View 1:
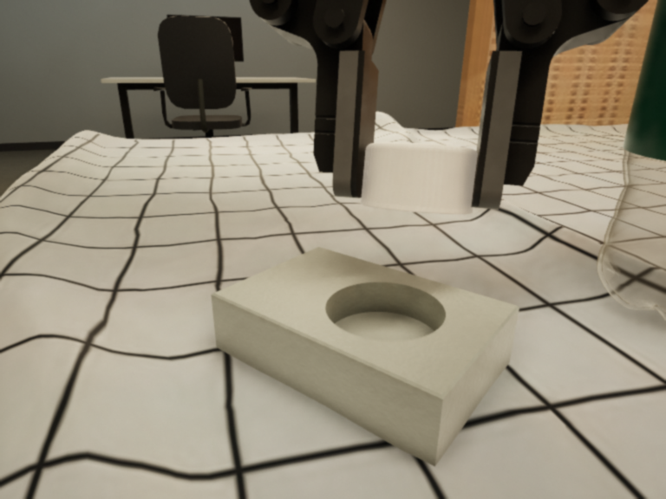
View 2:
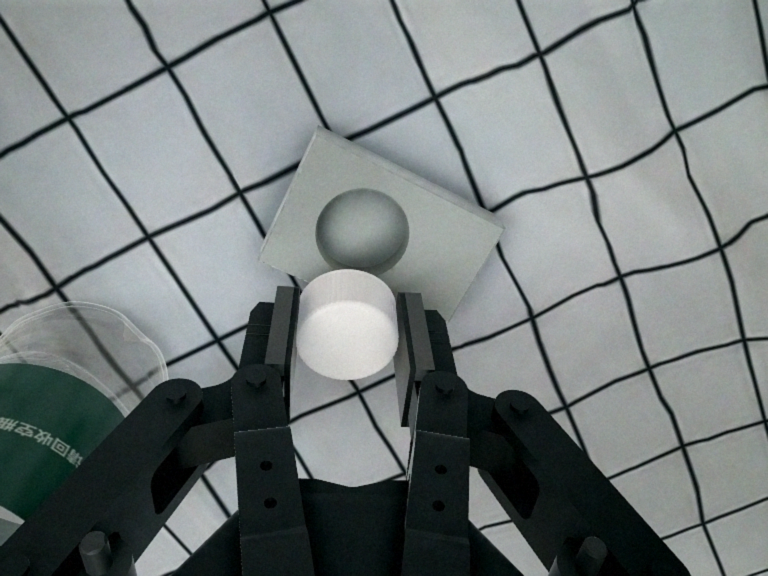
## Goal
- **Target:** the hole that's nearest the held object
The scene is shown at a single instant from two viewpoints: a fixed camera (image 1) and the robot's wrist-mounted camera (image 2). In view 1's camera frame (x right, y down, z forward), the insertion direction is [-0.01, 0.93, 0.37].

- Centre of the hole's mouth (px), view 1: [384, 307]
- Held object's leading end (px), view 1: [415, 208]
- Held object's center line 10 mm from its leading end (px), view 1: [418, 172]
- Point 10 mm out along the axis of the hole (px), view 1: [386, 274]
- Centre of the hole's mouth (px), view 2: [362, 234]
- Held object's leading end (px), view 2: [347, 309]
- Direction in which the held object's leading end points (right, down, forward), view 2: [-0.05, -0.58, 0.81]
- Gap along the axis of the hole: 23.6 mm
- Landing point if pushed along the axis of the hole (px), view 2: [345, 281]
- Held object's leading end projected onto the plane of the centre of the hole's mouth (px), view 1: [409, 282]
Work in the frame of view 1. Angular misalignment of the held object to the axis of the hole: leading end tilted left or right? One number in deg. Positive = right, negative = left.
-1.6
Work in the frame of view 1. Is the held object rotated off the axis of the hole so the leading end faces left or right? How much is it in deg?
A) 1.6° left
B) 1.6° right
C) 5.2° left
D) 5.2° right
A
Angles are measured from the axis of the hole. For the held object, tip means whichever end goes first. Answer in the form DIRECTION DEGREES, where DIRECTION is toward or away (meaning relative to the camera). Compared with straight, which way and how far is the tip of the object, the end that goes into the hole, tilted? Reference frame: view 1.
toward 12.2
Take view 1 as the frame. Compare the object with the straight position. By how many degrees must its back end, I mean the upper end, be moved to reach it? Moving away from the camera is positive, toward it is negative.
-12.2°
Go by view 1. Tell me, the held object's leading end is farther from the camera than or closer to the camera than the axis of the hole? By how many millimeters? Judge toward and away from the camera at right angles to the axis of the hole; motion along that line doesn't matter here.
17.0 mm farther
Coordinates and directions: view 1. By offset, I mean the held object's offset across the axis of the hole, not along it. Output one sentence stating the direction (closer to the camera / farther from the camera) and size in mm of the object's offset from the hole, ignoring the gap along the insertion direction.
The object is 17.0 mm farther from the camera.
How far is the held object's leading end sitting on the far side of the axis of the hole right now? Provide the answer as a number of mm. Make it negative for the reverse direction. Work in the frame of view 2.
16.7
